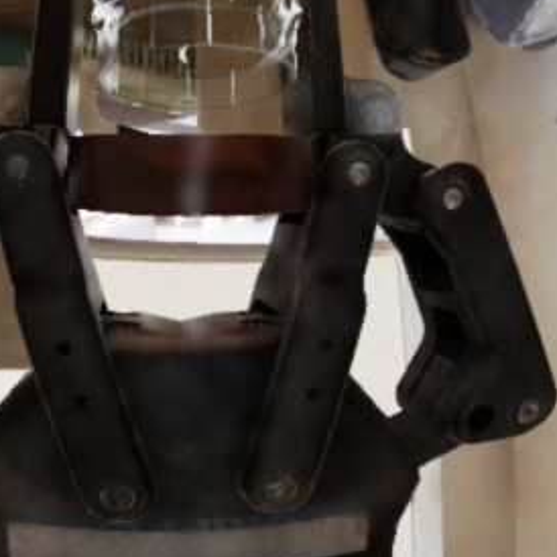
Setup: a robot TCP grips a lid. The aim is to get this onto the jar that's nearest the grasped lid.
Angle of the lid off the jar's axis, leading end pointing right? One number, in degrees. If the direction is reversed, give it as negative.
1
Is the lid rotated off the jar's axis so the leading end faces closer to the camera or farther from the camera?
Closer
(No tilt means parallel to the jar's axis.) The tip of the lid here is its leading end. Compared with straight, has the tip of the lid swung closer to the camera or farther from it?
closer
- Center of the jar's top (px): (198, 81)
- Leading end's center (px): (189, 142)
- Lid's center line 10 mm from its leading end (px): (189, 197)
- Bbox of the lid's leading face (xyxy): [68, 133, 310, 148]
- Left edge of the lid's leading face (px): (68, 138)
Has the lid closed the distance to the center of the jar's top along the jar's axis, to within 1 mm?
No
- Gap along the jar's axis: 12 mm
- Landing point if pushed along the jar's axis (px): (188, 80)
